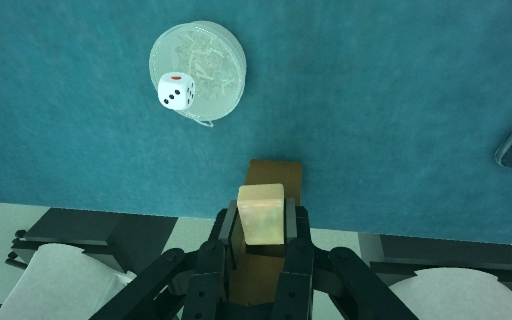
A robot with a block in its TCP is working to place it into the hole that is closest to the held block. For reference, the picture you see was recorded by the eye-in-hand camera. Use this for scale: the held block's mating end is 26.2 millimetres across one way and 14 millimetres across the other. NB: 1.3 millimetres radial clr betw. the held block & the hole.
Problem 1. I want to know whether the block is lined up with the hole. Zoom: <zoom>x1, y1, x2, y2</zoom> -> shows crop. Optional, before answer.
<zoom>190, 160, 320, 290</zoom>
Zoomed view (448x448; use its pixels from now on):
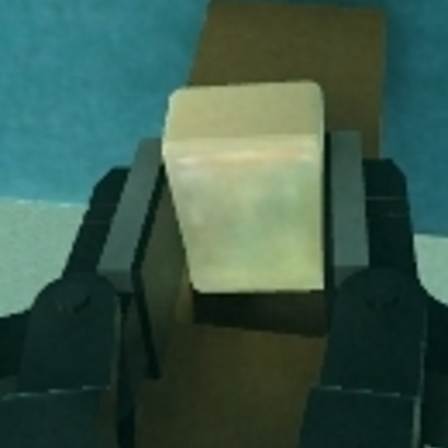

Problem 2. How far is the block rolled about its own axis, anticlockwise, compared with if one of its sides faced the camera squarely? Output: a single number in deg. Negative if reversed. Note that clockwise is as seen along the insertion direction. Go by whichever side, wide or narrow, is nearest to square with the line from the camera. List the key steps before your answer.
Across its leading end, its midline runs from (197, 264) to (328, 263)
Square to the camera, that would run from (197, 274) to (326, 254)
So it's rolled about 10° clockwise
So: -10

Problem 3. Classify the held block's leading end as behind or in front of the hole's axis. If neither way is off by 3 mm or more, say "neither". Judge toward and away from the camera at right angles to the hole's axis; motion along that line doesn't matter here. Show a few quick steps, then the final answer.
Leading end at (262, 264), hole at (254, 292)
Gap along the axis ≈ 2.4 mm
Pushed straight in, it lands at (262, 272)
Its miss has a component of 20.2 px away from the viewer
Scale that way ≈ 4.35 px/mm
Offset = 20.2 / 4.35 = 4.6 mm
So: Behind

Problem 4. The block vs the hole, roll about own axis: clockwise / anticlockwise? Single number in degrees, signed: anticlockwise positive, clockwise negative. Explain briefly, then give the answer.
Across its leading end, its midline runs from (197, 264) to (328, 263)
Matched to the hole, that would run from (198, 260) to (327, 268)
So it's rolled about 4° anticlockwise
So: +4

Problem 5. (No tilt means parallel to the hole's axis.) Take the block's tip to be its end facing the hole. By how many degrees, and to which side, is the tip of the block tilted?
5° to the right

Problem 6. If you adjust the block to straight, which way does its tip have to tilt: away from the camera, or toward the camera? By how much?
Toward the camera, 2 degrees

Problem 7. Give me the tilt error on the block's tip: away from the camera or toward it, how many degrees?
Away from the camera, 2°

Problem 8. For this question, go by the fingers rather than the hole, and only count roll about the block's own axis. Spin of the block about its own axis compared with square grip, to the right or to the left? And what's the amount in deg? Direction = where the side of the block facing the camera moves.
0°
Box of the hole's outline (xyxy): [171, 249, 333, 339]
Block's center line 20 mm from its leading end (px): (252, 198)
